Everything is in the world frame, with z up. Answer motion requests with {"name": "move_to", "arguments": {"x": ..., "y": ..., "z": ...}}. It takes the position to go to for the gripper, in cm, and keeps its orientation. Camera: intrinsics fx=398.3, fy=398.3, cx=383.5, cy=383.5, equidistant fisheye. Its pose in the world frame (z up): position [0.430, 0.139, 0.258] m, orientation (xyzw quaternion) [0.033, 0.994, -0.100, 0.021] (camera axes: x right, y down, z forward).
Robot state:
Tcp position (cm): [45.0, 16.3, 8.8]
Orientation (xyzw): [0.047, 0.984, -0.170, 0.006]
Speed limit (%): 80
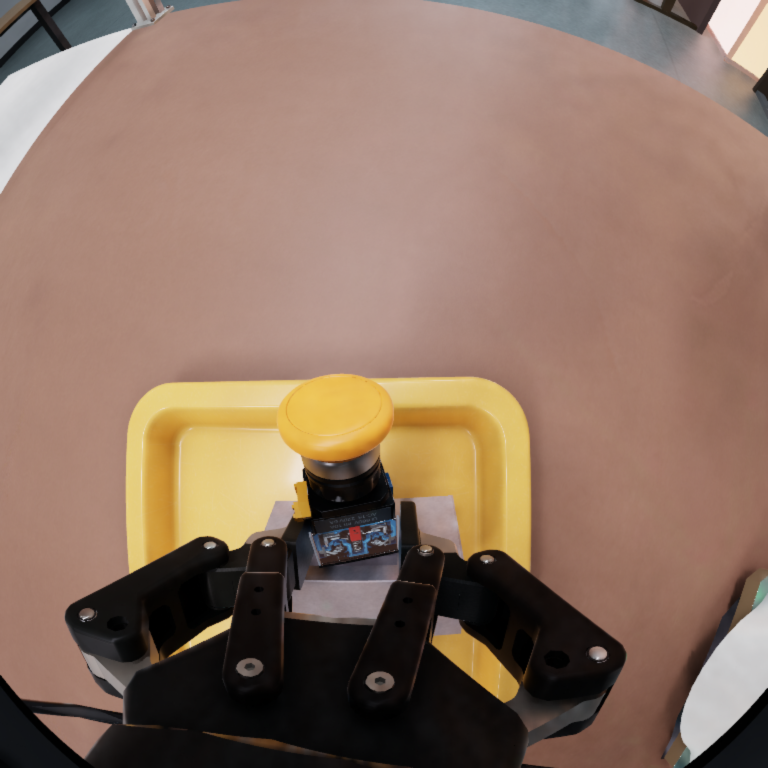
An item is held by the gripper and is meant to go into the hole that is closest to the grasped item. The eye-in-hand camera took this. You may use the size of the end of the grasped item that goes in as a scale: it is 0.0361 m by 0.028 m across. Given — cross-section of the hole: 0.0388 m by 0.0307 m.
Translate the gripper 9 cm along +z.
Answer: {"name": "move_to", "arguments": {"x": 45.0, "y": 16.3, "z": 17.8}}
